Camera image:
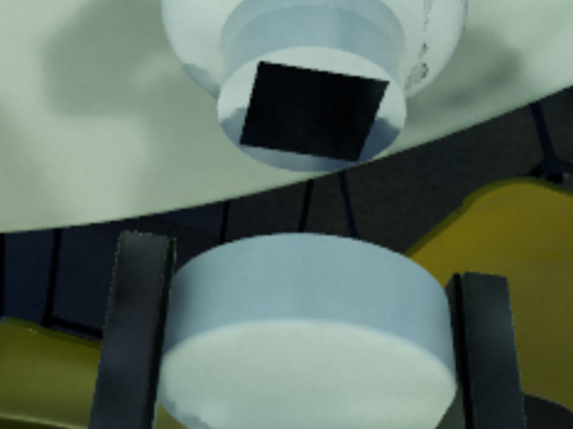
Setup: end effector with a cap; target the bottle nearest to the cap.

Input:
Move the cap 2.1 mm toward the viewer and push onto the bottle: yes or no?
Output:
Yes. It's already straight, so go ahead.

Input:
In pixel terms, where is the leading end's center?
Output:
[304, 314]

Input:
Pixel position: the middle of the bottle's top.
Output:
[311, 114]

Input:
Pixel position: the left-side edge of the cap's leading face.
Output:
[164, 309]

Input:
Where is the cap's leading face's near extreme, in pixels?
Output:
[305, 233]

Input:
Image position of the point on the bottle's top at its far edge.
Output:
[310, 173]

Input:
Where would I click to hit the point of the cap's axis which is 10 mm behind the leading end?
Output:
[303, 383]

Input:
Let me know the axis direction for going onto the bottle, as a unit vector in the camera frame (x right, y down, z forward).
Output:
[0.06, -0.71, 0.70]

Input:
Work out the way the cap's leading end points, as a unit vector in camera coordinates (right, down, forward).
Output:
[0.06, -0.71, 0.70]

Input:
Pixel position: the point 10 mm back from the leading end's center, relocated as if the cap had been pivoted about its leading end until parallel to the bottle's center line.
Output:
[303, 383]

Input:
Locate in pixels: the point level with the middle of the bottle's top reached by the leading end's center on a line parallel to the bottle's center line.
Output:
[308, 122]

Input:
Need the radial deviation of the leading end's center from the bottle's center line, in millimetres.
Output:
2.2
